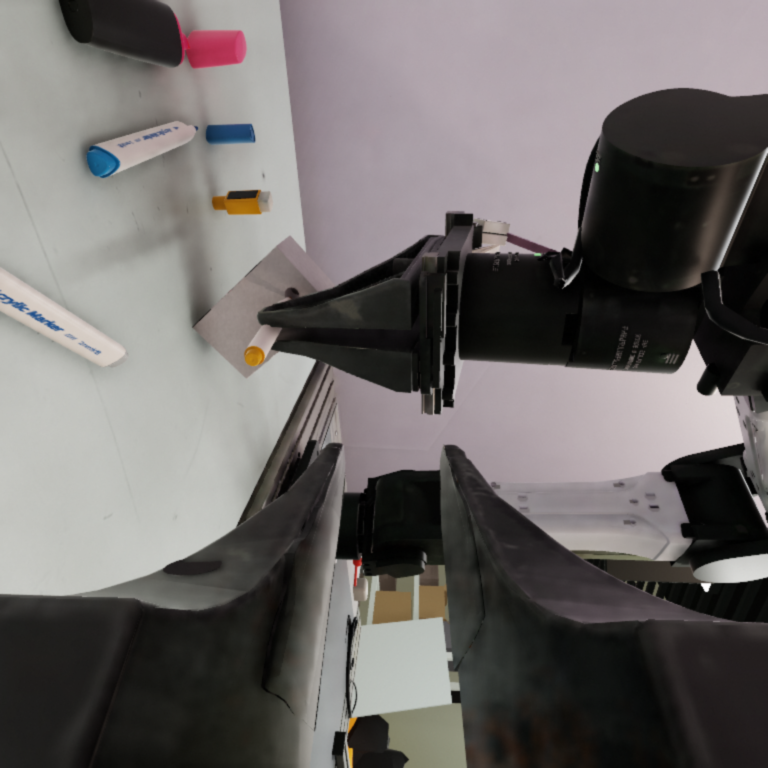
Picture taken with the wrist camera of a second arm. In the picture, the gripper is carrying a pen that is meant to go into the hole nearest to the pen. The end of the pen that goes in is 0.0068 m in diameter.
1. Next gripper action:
Swing the pen's rear end 3 degrees to the left, pivoting on its leading end. Move the pen 1 mm to the right and 2 mm toward the top of the picture. Then guide it straight in.
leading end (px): (290, 298)
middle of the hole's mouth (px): (291, 294)
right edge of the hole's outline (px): (299, 294)
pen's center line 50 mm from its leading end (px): (271, 328)
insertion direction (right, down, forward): [0.08, -0.46, 0.88]
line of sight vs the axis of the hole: 23 degrees
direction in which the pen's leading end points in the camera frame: [0.02, -0.46, 0.89]
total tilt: 3 degrees
